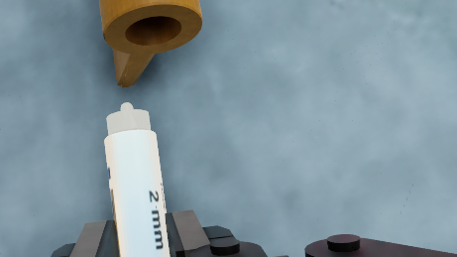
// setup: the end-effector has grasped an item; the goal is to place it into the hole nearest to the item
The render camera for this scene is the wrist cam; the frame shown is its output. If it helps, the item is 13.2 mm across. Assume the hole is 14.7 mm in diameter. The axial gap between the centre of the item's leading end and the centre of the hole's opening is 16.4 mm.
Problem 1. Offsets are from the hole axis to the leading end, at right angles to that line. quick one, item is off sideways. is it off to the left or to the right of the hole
to the left

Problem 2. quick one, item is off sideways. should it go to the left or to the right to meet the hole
to the right
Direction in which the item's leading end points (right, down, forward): [-0.12, -0.98, 0.18]
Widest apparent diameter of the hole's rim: 57 px
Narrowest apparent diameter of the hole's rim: 28 px
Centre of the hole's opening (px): (153, 31)

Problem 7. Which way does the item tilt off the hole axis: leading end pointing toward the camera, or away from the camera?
Toward

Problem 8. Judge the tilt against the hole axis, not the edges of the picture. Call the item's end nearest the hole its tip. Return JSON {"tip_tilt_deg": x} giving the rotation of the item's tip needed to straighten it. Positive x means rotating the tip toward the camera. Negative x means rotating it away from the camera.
{"tip_tilt_deg": -5}

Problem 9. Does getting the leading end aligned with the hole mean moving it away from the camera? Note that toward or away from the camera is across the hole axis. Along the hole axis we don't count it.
No

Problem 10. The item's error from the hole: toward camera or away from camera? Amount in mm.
Away from camera, 4.3 mm.
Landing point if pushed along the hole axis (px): (118, 44)
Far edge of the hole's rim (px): (154, 44)

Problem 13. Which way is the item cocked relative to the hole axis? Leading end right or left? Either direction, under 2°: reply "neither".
neither
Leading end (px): (126, 102)
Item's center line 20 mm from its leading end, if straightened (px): (136, 177)
